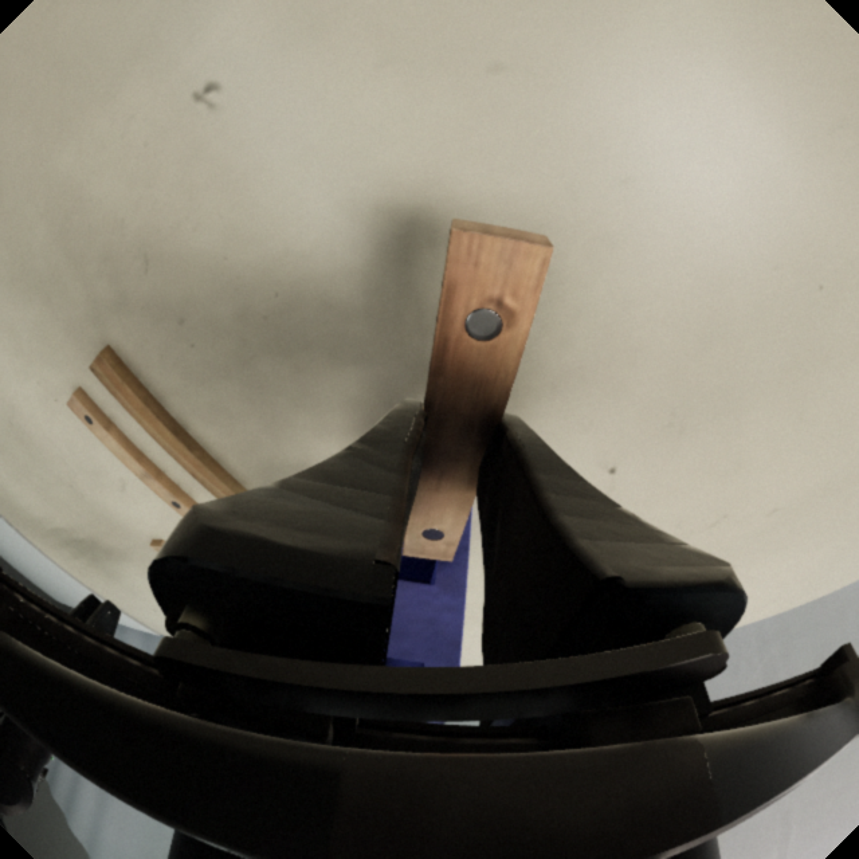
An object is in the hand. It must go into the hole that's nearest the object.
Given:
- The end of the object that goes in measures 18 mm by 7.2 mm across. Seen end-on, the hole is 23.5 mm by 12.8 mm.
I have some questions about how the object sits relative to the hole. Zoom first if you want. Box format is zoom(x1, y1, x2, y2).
zoom(300, 410, 520, 630)
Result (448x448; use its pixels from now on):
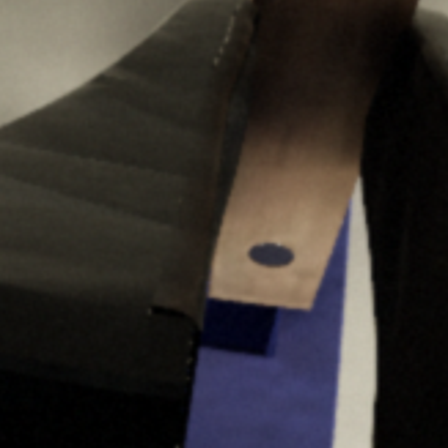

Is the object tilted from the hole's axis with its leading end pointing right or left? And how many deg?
0°

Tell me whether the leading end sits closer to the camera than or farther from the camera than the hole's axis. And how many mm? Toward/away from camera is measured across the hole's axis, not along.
6 mm farther

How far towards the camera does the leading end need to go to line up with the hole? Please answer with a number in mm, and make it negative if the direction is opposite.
6

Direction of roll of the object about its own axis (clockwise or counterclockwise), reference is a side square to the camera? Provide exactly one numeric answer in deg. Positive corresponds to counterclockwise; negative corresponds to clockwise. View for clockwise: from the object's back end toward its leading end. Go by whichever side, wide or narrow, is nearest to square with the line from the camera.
7

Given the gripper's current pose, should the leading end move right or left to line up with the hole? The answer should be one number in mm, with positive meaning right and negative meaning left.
-8
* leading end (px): [260, 286]
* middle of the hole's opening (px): [211, 314]
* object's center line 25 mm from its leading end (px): [279, 207]
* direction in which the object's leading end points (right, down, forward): [-0.12, 0.71, 0.69]
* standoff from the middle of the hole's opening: 2 mm
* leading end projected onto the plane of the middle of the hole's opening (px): [259, 292]
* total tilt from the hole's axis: 0°
